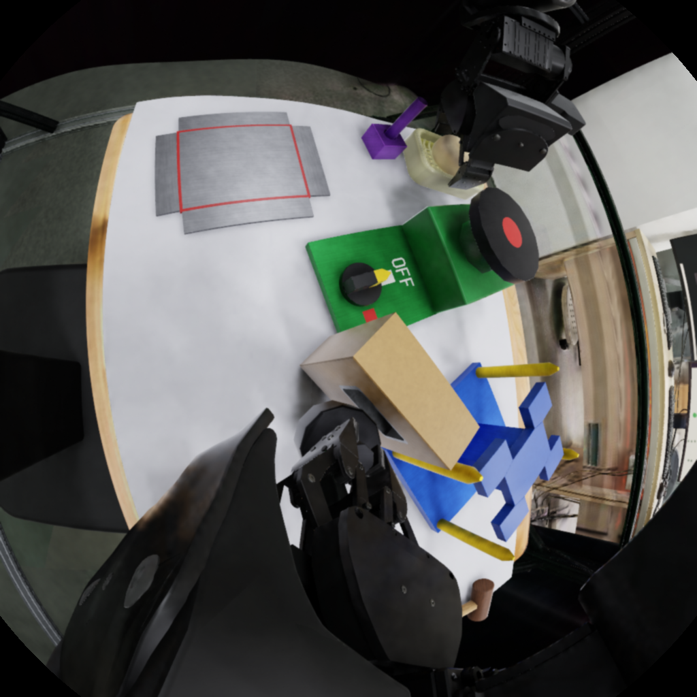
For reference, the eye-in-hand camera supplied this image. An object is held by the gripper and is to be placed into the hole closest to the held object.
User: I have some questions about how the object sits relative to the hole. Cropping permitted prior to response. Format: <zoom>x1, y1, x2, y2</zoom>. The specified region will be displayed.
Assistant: <zoom>310, 350, 440, 480</zoom>
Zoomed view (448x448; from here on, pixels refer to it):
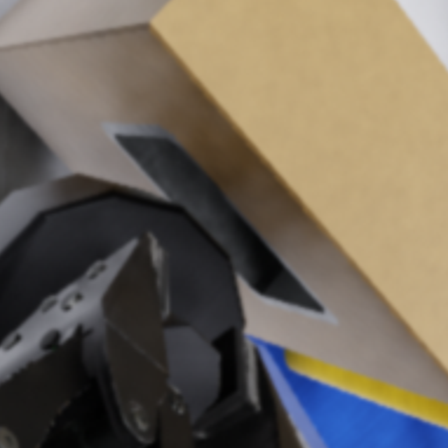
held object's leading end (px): [184, 221]
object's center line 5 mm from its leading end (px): [169, 238]
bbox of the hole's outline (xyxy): [110, 134, 329, 315]
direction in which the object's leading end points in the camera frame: [0.68, -0.68, 0.27]
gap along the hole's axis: 4.5 mm
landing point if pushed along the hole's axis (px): [198, 206]
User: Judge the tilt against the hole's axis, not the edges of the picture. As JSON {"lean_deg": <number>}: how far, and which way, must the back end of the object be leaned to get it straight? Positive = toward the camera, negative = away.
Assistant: {"lean_deg": 6}
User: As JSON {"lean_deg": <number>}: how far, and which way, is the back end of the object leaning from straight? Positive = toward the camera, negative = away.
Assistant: {"lean_deg": -6}
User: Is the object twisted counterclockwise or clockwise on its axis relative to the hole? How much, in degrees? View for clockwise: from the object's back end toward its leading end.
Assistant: 2° counterclockwise
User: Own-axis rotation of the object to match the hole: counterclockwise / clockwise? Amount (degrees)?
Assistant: 2° clockwise
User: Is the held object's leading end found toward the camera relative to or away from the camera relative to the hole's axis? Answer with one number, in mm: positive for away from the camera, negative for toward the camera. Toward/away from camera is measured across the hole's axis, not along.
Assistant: -0.3
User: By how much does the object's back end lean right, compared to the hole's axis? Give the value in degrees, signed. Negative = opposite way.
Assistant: -2
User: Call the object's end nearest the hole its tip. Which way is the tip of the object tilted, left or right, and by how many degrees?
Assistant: Right, 2 degrees
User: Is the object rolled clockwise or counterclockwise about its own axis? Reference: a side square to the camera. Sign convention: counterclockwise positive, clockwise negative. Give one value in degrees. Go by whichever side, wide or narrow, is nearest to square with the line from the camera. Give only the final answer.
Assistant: -22
